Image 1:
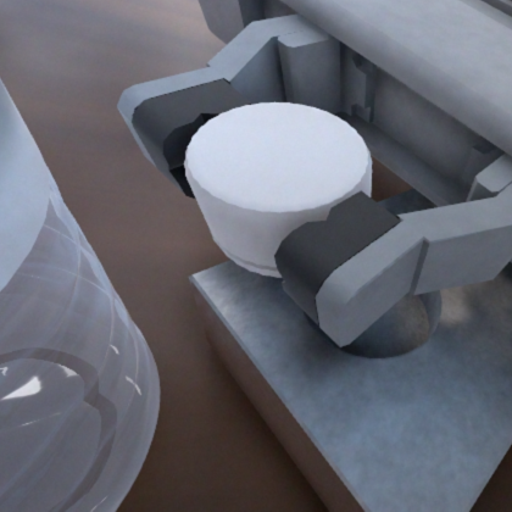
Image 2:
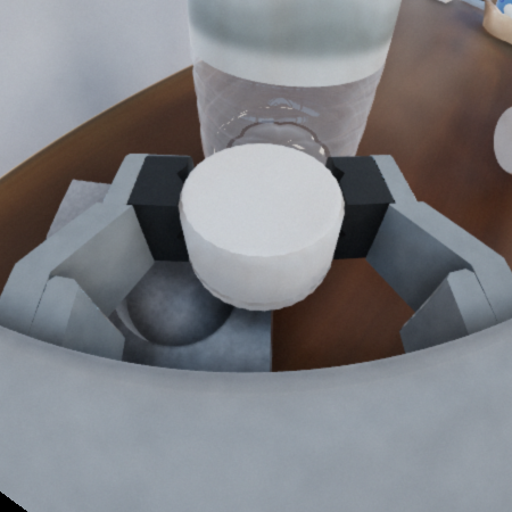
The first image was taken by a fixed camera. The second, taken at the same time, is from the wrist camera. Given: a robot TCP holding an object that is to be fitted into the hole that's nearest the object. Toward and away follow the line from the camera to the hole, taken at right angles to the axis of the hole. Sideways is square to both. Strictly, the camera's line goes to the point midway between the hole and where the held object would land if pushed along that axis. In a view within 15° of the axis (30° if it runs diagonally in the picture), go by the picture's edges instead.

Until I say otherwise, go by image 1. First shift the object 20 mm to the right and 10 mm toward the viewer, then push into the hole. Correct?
No. Swing the object's tail end 6° to the right and 7° away from the viewer, pivoting on its bottom. Then make that move, and push it straight in.
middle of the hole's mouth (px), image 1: [375, 292]
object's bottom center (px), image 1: [296, 217]
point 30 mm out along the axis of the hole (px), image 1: [408, 191]
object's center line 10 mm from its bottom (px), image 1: [290, 183]
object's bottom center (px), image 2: [260, 248]
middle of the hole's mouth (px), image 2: [172, 281]
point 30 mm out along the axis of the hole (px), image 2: [131, 217]
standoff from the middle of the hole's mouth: 9 mm
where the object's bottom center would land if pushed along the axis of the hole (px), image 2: [260, 263]
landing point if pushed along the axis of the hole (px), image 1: [294, 245]
